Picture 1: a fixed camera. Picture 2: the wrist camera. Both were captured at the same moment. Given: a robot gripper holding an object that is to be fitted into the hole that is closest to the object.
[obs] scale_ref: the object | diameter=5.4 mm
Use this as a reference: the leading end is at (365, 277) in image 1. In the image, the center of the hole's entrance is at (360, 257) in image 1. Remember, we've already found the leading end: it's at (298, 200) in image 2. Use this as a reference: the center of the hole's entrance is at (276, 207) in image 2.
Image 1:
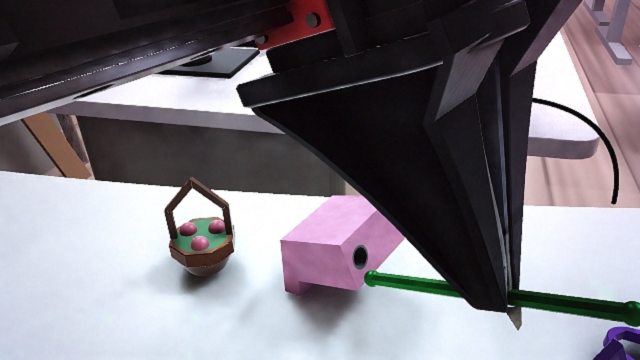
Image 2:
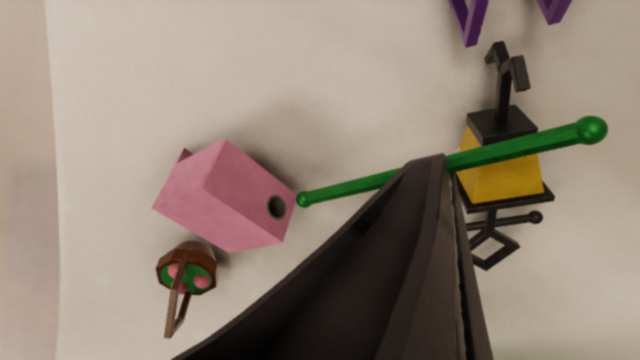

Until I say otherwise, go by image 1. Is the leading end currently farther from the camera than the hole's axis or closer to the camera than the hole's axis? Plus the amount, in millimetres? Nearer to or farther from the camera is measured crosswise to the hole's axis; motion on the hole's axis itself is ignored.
0.6 mm closer

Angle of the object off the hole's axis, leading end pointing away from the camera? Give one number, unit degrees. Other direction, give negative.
1
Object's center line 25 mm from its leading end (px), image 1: (433, 286)
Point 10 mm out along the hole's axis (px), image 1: (385, 259)
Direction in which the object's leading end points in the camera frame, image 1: [-0.70, 0.03, 0.72]
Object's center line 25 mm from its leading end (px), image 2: (363, 184)
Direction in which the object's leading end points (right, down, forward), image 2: [-0.75, 0.21, 0.63]
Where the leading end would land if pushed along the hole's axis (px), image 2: (290, 202)
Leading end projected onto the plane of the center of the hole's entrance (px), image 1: (357, 276)
